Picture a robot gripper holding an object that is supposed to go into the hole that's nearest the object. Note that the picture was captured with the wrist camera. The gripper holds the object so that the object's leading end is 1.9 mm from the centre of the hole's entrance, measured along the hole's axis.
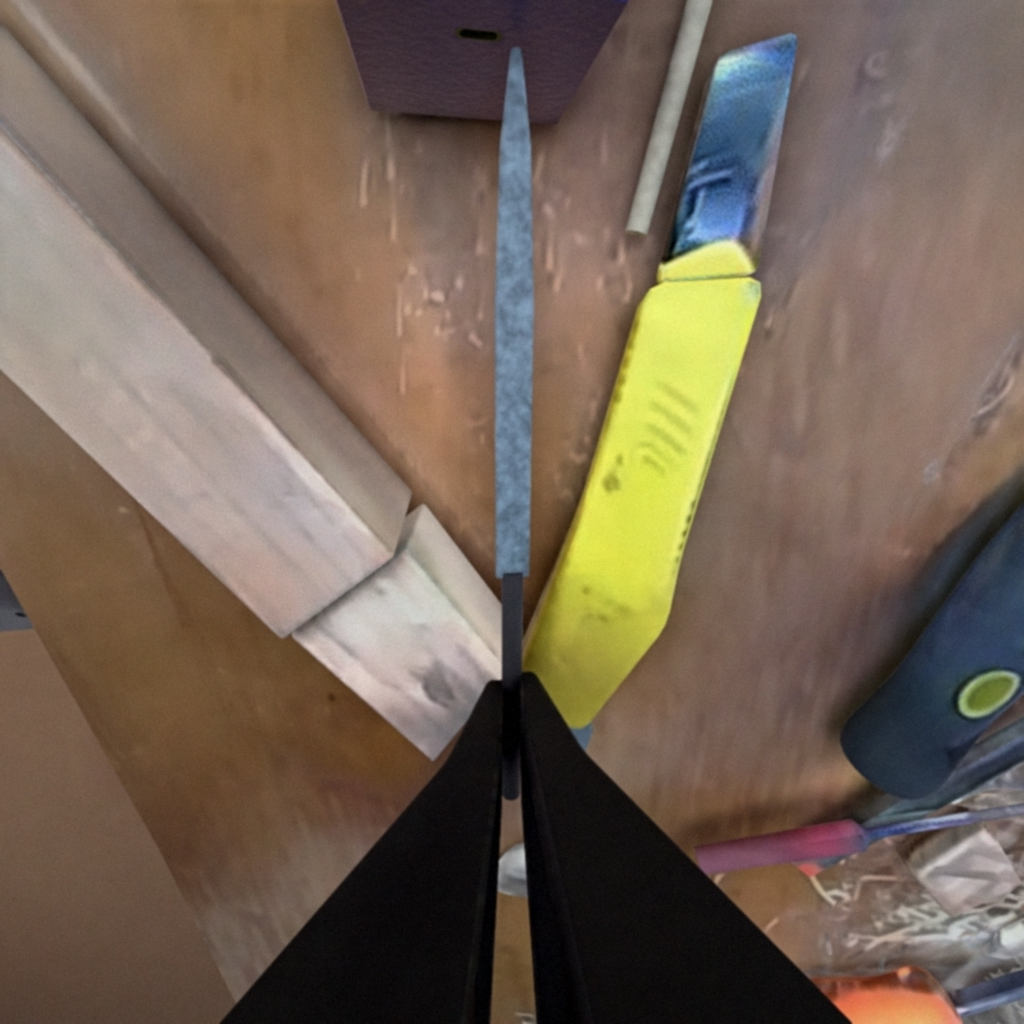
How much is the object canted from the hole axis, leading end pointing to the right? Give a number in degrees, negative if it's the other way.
-1
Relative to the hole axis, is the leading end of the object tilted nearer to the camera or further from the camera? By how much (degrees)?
3° further
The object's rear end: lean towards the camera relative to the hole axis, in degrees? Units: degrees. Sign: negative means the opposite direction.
3
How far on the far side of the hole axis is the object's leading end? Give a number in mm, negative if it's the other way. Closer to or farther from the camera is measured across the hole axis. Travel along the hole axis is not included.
-1
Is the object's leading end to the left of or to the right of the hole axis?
Right
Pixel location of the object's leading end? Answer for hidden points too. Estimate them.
[516, 50]
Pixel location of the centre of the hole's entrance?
[478, 34]
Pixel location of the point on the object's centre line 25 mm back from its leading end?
[514, 238]
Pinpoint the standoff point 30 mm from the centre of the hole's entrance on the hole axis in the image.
[479, 261]
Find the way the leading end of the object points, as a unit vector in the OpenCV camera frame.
[0.00, -0.96, -0.29]
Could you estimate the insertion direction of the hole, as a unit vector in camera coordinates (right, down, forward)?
[0.02, -0.94, -0.35]
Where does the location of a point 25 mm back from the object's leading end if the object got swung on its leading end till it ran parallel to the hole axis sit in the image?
[512, 240]
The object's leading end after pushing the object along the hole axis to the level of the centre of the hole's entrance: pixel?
[516, 34]
